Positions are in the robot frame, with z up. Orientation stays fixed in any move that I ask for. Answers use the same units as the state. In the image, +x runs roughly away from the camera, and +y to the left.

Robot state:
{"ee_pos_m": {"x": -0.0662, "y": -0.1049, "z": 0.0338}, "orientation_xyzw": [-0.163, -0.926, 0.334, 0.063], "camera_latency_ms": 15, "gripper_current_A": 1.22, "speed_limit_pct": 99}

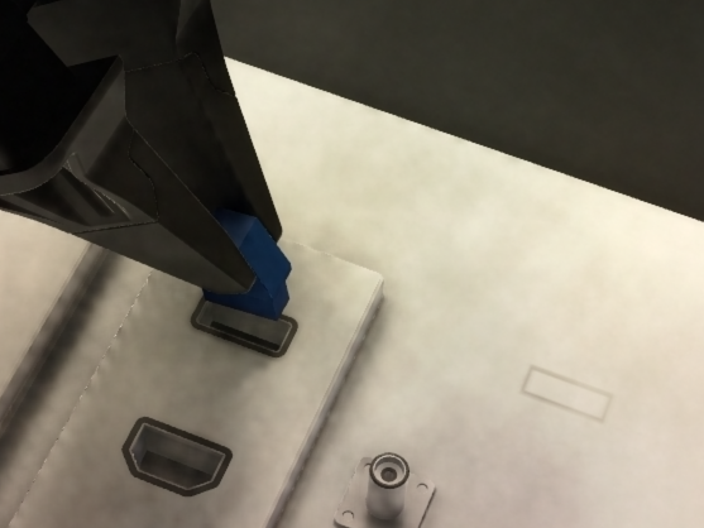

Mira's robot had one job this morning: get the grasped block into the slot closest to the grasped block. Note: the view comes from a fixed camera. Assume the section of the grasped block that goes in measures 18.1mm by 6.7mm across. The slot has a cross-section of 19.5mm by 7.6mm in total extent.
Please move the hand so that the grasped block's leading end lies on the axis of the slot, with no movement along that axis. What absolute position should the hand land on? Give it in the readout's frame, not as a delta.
{"x": -0.0693, "y": -0.1045, "z": 0.0338}
